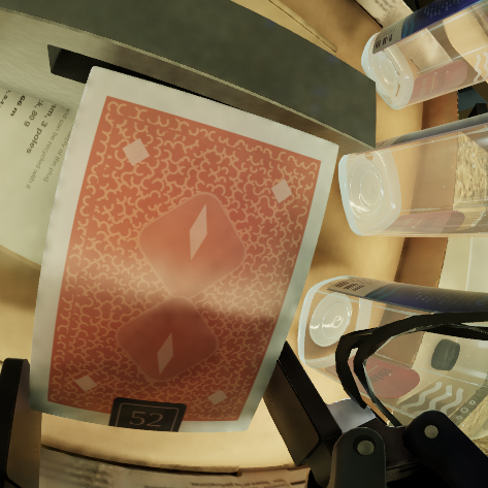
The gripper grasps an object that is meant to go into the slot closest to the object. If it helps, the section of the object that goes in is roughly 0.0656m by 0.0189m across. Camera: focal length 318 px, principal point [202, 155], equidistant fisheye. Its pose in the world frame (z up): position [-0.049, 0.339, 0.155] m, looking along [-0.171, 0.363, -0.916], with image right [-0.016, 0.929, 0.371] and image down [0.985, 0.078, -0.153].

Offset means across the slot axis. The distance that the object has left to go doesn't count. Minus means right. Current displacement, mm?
-17.2 mm

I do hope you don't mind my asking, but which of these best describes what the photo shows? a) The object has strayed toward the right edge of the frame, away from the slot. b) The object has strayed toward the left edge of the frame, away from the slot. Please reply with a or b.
a

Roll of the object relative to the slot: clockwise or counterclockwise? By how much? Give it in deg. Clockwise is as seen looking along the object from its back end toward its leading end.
Counterclockwise, 6 deg

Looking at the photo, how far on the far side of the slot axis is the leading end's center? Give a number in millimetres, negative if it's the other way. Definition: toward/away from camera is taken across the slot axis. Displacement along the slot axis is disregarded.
-8.9

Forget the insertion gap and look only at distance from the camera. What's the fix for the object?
Move it away from the camera.

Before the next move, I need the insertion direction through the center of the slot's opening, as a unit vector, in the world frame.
[-0.98, 0.20, 0.00]

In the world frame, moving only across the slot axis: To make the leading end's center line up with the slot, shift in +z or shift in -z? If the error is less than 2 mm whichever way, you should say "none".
-z

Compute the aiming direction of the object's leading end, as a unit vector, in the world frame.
[-0.97, 0.19, 0.16]

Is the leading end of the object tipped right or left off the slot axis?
Right

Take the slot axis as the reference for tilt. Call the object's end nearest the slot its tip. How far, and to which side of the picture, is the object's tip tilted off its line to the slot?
2° to the right

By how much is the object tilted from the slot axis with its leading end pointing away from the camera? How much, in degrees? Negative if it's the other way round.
-9
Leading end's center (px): [218, 111]
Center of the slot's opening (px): [158, 94]
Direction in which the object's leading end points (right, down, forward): [0.25, -0.96, 0.08]
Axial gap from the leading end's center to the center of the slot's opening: 4.4 mm
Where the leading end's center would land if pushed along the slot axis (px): [221, 96]
